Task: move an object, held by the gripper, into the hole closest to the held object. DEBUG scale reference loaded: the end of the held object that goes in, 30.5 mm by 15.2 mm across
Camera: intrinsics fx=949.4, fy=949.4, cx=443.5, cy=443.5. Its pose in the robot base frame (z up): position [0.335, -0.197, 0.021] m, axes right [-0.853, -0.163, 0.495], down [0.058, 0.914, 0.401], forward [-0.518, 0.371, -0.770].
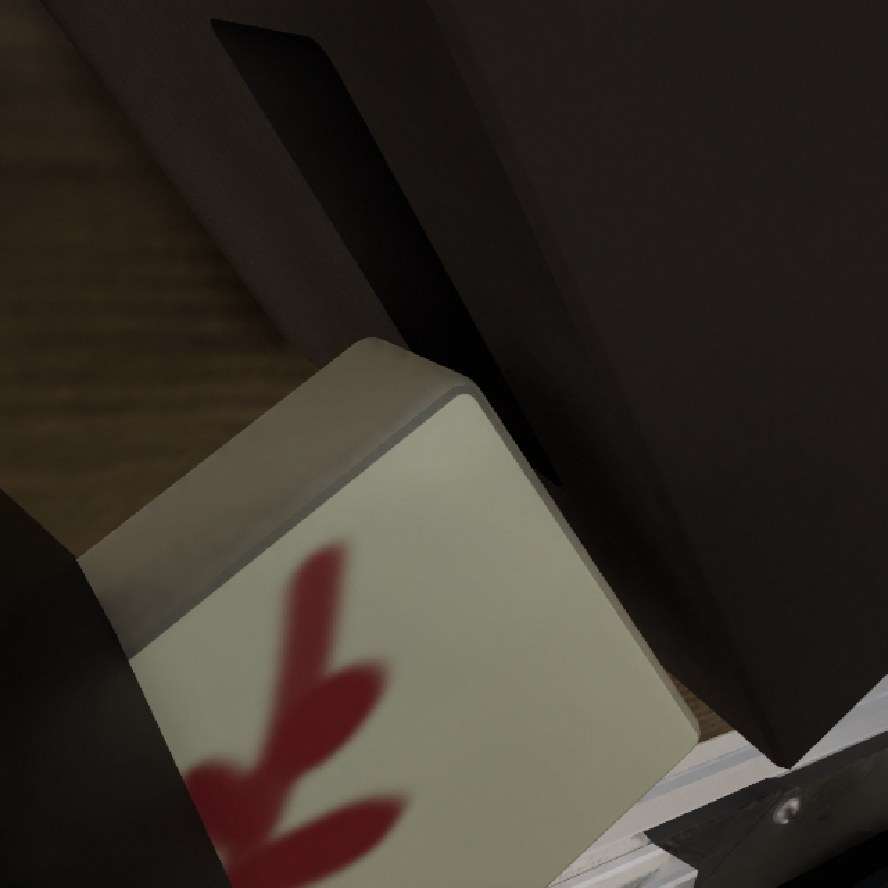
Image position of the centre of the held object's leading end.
(546, 523)

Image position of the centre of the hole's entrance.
(396, 269)

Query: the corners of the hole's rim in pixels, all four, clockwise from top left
(204, 16), (319, 38), (567, 493), (440, 399)

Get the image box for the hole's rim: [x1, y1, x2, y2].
[204, 16, 567, 493]

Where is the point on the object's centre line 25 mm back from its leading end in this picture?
(234, 809)

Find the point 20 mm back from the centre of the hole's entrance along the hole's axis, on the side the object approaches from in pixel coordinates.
(134, 476)

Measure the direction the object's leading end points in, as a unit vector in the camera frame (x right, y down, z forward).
[0.74, -0.65, 0.15]

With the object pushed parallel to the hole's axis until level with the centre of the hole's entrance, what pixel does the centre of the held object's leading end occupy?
(580, 494)

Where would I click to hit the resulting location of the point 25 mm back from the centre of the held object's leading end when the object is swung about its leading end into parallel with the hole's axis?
(226, 802)

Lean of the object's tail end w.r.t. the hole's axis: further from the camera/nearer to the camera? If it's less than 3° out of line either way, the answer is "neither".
neither

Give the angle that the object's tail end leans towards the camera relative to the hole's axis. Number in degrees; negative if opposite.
-1

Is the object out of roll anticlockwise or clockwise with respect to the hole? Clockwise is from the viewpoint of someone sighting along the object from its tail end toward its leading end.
anticlockwise

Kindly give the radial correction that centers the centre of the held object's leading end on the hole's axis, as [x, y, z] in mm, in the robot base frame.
[9.4, -11.2, -10.6]

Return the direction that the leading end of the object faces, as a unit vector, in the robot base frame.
[-0.75, -0.66, -0.01]

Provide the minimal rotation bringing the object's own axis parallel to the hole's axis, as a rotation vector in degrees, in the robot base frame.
[0, 0, -1]

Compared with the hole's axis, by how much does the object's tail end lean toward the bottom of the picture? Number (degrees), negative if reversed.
+1
